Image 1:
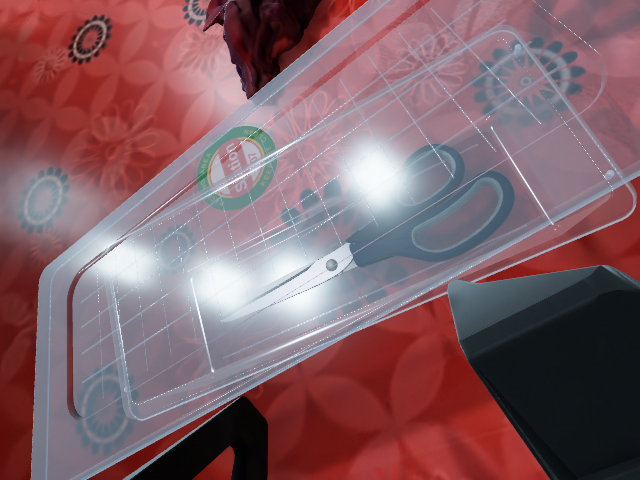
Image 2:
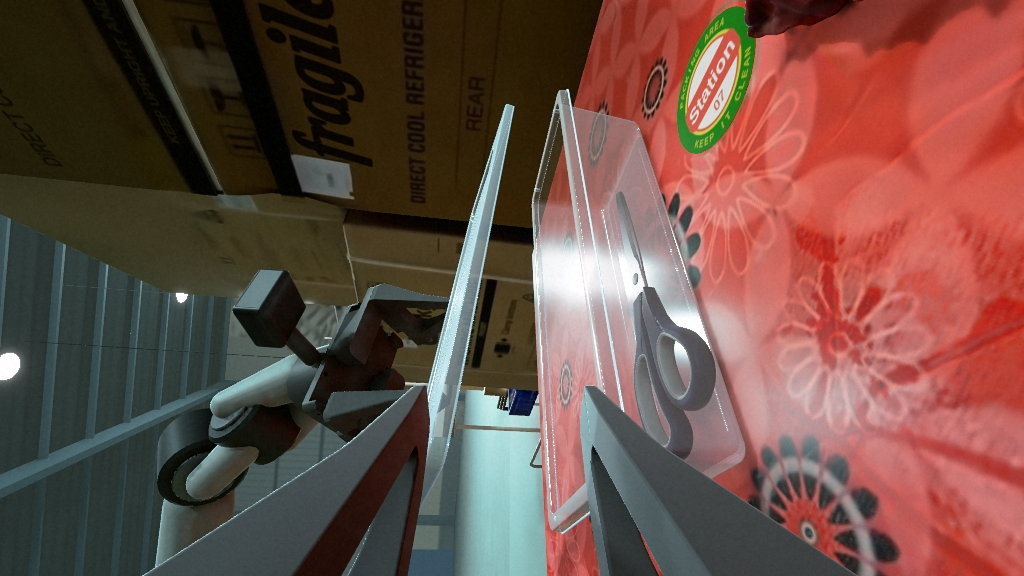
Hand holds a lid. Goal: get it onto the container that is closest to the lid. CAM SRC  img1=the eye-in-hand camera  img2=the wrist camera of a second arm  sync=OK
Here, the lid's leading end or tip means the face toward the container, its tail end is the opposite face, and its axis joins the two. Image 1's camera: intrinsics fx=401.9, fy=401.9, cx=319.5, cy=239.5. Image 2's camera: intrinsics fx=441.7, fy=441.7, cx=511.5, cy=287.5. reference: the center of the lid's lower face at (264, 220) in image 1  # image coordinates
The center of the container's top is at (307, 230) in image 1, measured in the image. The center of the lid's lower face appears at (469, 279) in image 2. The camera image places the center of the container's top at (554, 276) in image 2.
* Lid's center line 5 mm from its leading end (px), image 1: (256, 215)
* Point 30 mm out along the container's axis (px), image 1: (283, 213)
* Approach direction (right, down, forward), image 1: [0.35, 0.25, 0.90]
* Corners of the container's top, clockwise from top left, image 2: (559, 84), (617, 476), (548, 534), (531, 201)
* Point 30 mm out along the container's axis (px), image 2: (509, 272)
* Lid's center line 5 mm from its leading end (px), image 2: (462, 277)
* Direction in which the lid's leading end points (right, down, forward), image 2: [0.95, 0.27, 0.16]
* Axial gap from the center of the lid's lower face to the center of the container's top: 54.7 mm
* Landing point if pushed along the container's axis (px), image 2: (550, 286)
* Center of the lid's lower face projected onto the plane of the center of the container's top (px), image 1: (313, 250)
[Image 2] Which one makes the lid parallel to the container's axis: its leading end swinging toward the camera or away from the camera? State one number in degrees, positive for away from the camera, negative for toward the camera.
-2.3
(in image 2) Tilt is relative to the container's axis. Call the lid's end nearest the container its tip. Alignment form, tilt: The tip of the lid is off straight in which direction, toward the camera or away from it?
The tip is off straight by 2.3° away from the camera.
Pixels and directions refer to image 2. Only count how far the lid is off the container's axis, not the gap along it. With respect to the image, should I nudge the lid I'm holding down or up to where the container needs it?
up
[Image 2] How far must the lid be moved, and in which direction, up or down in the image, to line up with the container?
6.6 mm up
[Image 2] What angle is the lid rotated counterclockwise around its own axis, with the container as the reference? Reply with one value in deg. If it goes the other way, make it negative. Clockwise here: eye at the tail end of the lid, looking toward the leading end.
4.3
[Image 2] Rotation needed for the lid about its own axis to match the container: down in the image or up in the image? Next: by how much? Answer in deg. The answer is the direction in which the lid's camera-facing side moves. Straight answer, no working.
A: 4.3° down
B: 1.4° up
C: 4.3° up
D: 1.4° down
A
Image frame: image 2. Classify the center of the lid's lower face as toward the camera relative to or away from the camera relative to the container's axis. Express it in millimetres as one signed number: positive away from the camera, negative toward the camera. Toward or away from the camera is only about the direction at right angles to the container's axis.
9.7
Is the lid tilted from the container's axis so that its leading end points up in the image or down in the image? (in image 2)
Down
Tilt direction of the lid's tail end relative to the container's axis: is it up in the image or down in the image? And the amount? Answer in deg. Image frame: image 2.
Up, 11.0°
